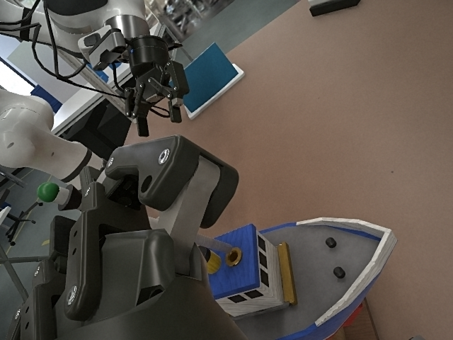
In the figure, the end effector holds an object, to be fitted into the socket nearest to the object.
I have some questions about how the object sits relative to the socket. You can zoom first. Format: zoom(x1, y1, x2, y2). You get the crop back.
zoom(160, 200, 260, 300)
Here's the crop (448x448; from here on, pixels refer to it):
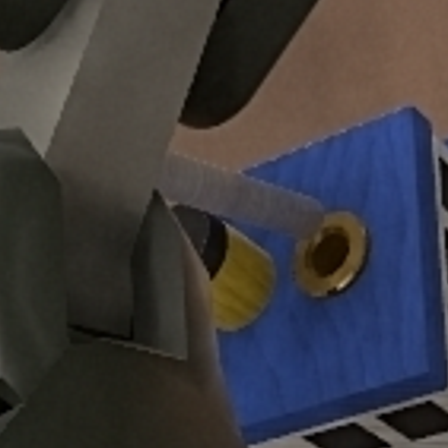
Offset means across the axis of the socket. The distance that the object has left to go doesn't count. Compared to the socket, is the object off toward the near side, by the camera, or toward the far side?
Toward the far side, 4.3 mm.
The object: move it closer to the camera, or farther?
Closer
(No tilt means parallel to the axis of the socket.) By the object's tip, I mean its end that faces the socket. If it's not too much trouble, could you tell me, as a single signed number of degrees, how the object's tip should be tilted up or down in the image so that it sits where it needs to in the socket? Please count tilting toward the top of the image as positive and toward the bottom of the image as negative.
-14°
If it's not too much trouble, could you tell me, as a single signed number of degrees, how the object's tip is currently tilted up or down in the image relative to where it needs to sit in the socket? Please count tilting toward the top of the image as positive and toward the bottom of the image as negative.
+14°
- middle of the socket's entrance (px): (327, 251)
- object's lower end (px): (314, 221)
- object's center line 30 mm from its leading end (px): (201, 185)
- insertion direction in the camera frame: [0.58, 0.59, 0.56]
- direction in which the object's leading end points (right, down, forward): [0.67, 0.38, 0.64]
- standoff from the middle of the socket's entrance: 3.2 mm
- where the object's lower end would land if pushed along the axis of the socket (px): (324, 228)
